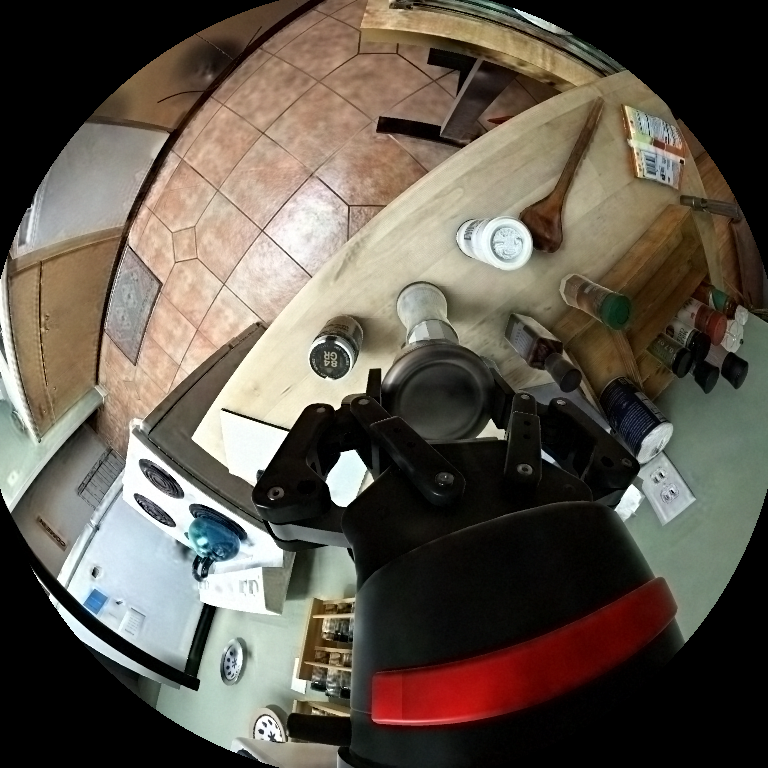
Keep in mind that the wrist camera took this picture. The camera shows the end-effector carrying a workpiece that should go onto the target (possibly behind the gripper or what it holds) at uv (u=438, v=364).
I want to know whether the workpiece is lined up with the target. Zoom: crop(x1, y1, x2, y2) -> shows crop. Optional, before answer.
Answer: crop(320, 290, 500, 470)
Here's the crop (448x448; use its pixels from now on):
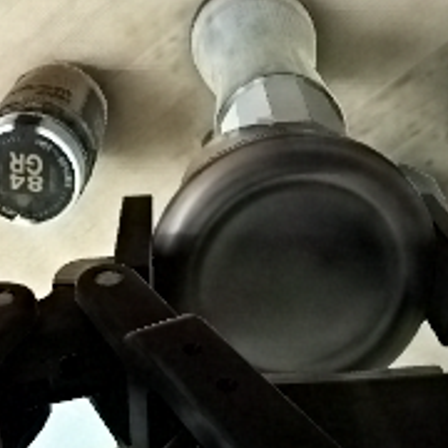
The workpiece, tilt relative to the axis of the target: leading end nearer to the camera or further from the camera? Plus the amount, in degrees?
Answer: further, 12 deg
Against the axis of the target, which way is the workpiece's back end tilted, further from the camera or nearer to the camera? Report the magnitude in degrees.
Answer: nearer, 12 deg
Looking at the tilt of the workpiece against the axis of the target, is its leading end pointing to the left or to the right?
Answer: left
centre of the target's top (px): [294, 185]
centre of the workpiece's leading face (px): [259, 204]
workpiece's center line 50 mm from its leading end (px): [291, 267]
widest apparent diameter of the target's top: 139 px
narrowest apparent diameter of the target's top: 122 px
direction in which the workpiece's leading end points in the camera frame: [-0.01, -0.32, 0.95]
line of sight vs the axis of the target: 28 deg
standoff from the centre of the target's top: 8 mm
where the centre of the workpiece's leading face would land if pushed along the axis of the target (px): [257, 191]
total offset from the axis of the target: 12 mm
